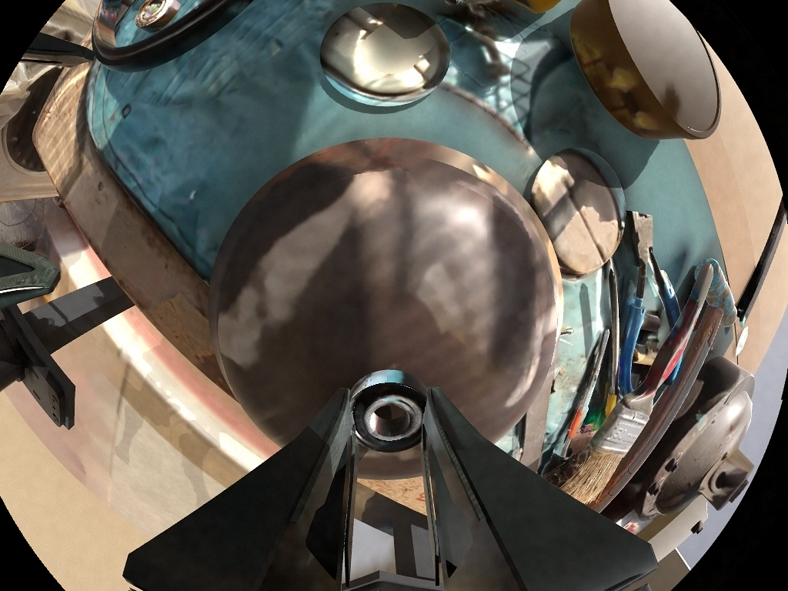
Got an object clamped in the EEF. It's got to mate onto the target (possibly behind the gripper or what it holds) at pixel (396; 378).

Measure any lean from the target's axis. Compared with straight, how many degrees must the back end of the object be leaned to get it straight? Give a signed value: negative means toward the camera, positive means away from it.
+4°
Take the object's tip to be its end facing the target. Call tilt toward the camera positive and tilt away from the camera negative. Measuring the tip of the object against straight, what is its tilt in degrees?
-4°
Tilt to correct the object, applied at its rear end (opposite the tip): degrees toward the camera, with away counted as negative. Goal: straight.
-4°
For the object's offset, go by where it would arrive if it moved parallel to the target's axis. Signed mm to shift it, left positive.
-3.4 mm
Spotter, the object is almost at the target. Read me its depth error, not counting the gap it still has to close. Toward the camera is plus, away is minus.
+1.2 mm
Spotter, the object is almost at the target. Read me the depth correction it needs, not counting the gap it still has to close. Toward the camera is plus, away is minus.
-1.2 mm
